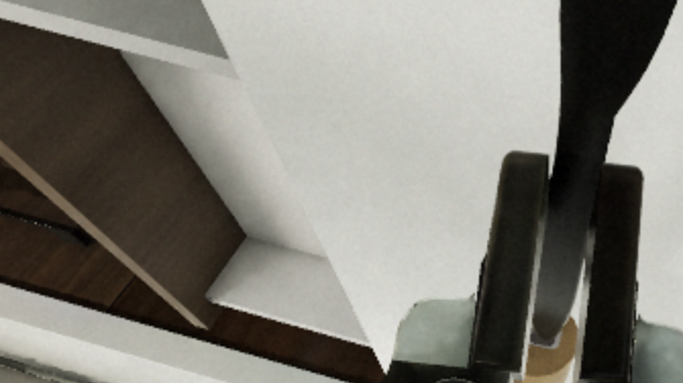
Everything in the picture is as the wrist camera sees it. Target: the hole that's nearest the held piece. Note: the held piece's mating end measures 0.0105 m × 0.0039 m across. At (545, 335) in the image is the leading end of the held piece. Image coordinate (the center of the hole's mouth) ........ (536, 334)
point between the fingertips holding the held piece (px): (572, 181)
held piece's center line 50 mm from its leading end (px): (557, 254)
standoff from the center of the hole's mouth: 1.6 mm
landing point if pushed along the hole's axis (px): (545, 337)
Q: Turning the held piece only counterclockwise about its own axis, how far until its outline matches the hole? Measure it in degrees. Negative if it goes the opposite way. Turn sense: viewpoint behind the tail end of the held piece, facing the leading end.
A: 0.9
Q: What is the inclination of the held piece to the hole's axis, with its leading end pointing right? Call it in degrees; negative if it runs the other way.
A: 1.0
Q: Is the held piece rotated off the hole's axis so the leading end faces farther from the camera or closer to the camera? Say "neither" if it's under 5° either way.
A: neither
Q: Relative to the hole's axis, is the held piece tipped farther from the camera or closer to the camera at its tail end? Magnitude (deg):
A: closer, 0.6°
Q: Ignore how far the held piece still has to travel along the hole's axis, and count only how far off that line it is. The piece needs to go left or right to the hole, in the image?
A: Left
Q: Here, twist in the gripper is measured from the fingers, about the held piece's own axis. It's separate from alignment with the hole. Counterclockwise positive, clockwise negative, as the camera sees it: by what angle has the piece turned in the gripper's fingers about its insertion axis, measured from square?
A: -9.4°
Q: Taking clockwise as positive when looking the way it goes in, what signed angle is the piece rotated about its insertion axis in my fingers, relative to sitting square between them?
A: 9.4°
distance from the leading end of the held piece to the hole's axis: 2.9 mm
